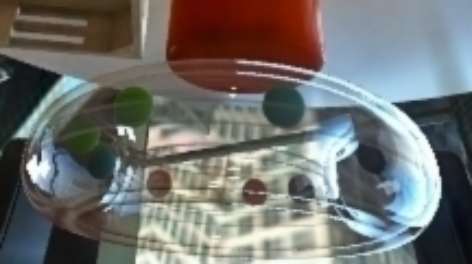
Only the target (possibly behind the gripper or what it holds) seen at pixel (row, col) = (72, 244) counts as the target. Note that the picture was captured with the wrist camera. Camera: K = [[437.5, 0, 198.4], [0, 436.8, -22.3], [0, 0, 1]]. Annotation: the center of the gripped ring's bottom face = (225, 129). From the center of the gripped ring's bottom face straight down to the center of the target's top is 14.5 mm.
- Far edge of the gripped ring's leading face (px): (227, 173)
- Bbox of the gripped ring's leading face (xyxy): [63, 52, 395, 174]
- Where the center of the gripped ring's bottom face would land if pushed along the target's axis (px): (226, 70)

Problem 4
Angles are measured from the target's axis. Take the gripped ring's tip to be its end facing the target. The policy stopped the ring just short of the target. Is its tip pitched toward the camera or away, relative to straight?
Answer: Its tip is pitched away from the camera.

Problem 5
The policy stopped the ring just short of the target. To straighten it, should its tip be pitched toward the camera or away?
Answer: Its tip should be pitched toward the camera.

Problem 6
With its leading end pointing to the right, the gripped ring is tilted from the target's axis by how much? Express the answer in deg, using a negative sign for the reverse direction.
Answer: +0.1

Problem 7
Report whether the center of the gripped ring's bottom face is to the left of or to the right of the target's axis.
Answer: Left

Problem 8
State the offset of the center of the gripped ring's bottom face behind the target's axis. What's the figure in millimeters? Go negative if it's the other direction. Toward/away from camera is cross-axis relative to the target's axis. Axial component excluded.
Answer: -0.5
